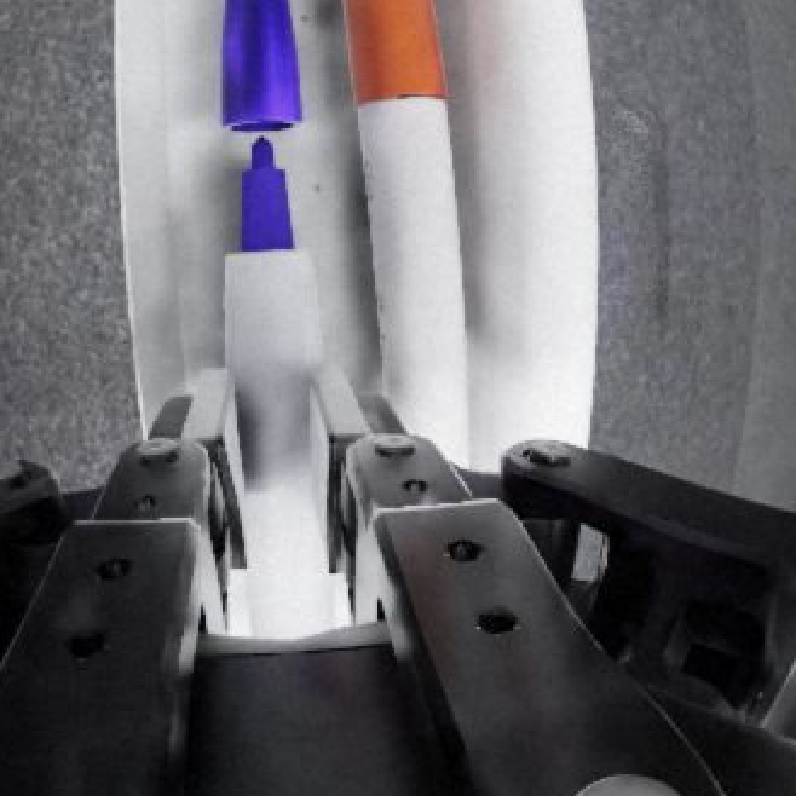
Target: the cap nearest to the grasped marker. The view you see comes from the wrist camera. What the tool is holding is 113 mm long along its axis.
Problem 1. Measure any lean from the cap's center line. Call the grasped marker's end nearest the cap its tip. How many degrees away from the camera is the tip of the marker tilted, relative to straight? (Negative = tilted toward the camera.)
6°
